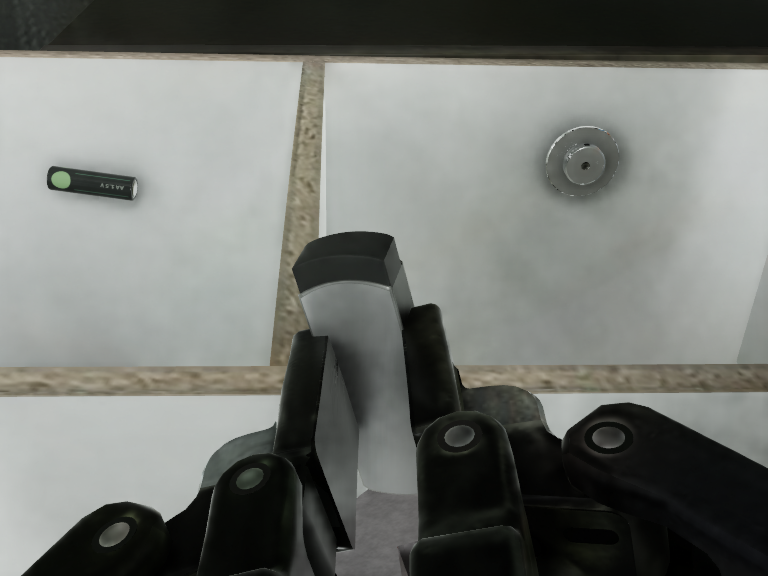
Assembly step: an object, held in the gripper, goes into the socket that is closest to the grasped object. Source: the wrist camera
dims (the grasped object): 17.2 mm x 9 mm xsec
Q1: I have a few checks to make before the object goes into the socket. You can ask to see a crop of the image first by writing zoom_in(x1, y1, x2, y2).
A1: zoom_in(160, 106, 630, 576)
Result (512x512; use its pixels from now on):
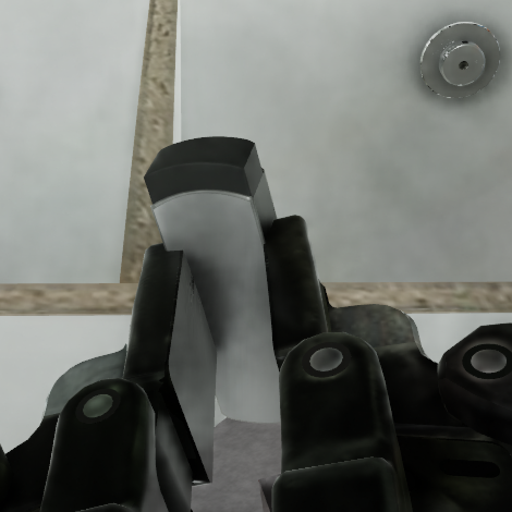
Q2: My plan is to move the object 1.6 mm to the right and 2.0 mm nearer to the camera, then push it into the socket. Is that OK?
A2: Not yet. That move goes the wrong way. Roll the object 19° anticlockwise, as seen from its tail end. Shift the object 1.6 mm to the right and 2.0 mm further from the camera. Then slide it straight in.
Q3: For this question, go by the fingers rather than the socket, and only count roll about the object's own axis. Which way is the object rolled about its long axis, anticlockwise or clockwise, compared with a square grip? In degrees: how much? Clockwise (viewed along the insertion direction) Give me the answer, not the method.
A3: clockwise, 14°
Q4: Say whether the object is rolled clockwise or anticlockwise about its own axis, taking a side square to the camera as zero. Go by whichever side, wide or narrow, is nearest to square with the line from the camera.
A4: clockwise
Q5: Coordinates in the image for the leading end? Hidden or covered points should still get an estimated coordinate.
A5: [273, 406]
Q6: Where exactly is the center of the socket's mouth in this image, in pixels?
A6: [308, 488]
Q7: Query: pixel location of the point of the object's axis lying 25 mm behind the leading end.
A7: [241, 301]
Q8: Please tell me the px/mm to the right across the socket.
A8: 5.0
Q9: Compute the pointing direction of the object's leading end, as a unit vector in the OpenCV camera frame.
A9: [0.24, 0.84, 0.50]
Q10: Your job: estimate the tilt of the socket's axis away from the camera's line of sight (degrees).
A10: 42°
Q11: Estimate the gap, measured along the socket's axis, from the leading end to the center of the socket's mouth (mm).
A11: 25.7 mm
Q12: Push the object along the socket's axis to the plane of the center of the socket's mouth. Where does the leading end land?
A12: [303, 498]
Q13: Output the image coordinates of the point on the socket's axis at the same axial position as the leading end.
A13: [279, 397]
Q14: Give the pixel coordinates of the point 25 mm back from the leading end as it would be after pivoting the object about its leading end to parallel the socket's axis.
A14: [239, 303]
